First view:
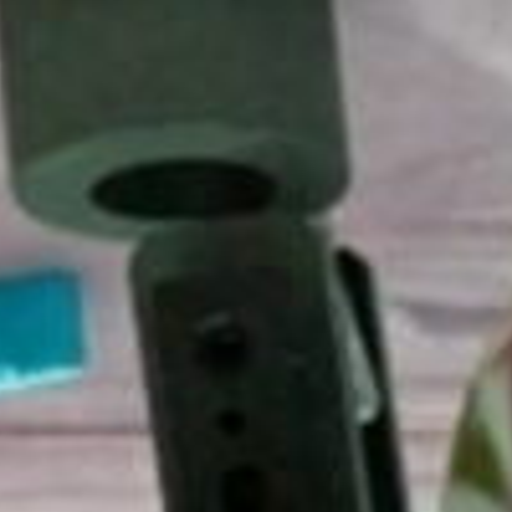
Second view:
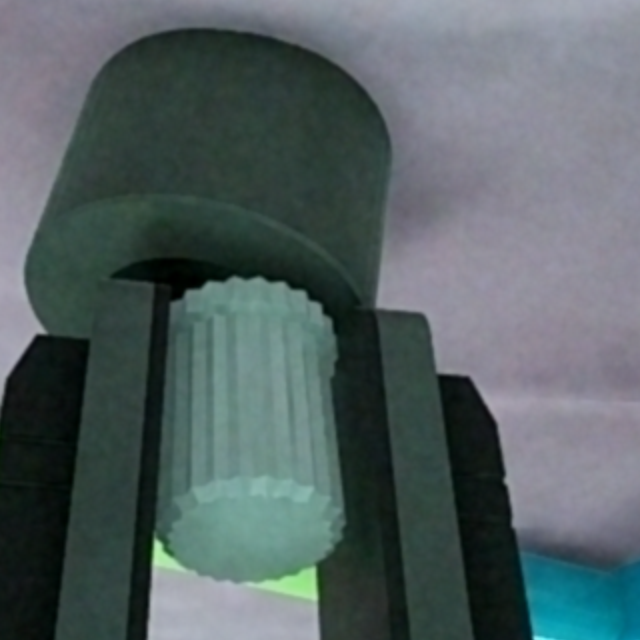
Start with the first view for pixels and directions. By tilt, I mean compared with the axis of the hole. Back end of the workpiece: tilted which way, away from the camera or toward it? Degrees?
Away from the camera, 6°
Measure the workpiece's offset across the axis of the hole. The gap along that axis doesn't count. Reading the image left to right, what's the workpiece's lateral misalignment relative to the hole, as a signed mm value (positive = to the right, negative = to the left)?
+7.3 mm
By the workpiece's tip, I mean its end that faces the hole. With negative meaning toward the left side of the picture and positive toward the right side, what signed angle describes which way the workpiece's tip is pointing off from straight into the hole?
-12°
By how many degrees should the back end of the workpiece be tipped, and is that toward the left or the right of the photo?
12°, toward the left.
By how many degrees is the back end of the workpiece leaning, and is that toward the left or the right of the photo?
12°, toward the right.
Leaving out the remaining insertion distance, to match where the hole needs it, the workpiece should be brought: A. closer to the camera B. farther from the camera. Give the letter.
A
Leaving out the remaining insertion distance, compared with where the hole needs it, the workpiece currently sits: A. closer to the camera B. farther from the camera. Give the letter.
B
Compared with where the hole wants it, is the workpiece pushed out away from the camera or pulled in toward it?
Pushed out
